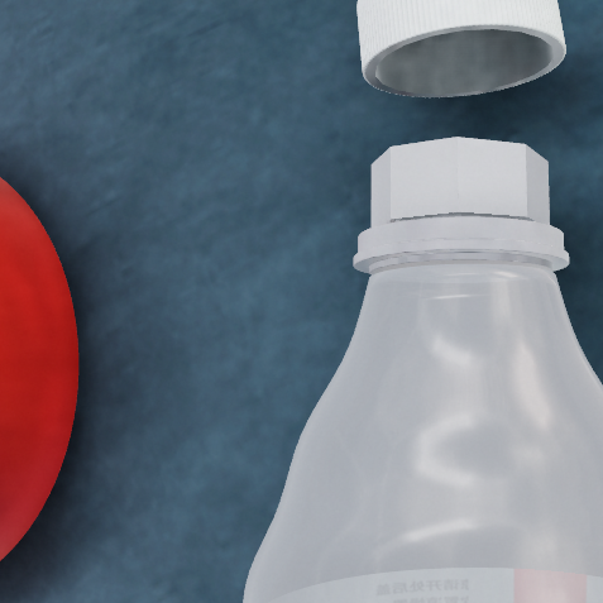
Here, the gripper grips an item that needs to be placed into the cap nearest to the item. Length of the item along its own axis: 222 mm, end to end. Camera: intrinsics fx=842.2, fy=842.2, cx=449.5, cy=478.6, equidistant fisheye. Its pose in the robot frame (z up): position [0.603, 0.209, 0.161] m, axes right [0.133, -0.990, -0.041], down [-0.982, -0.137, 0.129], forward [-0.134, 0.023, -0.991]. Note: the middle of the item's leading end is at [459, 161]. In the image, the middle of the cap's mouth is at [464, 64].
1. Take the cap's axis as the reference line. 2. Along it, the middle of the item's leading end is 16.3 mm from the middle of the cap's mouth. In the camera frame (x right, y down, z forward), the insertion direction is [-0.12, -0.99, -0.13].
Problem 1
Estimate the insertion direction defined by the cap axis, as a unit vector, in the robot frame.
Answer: [0.97, 0.25, 0.00]

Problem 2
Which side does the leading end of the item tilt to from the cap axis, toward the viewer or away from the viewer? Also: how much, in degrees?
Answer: 1° away

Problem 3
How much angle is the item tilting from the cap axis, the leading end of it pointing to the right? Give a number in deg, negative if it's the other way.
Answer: +6

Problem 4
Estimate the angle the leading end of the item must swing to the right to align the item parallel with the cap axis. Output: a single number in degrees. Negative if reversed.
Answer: -6

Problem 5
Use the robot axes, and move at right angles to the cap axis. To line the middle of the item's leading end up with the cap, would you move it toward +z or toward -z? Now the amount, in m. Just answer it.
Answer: 0.002 m -z

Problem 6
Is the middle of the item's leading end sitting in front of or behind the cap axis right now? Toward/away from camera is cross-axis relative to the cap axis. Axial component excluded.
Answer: in front
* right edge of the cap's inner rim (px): [553, 55]
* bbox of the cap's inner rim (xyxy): [375, 29, 553, 93]
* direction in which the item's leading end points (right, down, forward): [-0.01, -0.99, -0.12]
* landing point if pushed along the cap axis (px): [446, 62]
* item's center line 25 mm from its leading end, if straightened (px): [479, 323]
